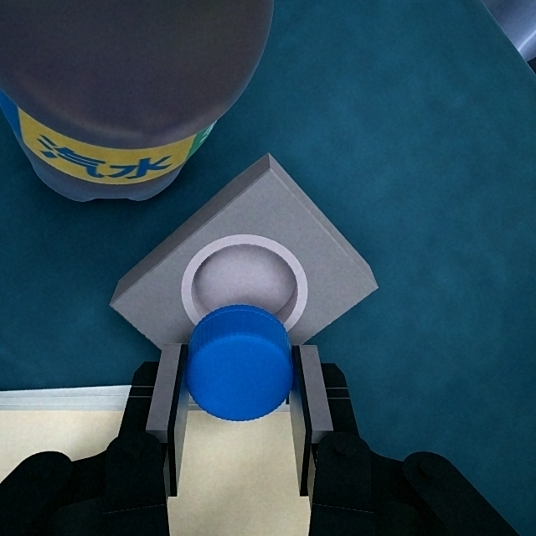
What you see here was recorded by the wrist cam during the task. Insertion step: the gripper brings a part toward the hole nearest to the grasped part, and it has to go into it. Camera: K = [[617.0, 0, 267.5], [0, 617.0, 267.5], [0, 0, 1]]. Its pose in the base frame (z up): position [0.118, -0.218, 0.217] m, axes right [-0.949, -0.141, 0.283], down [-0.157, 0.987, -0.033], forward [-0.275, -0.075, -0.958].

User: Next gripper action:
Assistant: Shift the part 1.3 mm right and 17.0 mm closer to the camera. Then slide it straight in.
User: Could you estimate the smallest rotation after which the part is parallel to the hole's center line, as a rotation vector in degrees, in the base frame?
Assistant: [0, 1, -1]
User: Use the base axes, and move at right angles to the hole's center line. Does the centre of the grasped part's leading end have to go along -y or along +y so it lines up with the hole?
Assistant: -y
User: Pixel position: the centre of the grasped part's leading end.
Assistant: (239, 348)
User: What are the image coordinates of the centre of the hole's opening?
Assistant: (244, 292)
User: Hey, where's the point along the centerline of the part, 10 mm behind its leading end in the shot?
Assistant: (239, 367)
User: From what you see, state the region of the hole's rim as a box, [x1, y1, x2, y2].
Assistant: [191, 244, 297, 338]
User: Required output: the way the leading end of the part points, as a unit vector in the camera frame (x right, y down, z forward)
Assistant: [-0.05, -0.43, 0.90]
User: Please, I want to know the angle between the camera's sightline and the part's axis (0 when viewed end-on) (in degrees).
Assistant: 33
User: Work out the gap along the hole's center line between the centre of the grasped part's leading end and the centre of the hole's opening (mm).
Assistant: 4.0
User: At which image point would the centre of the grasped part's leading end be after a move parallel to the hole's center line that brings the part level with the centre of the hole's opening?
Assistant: (239, 341)
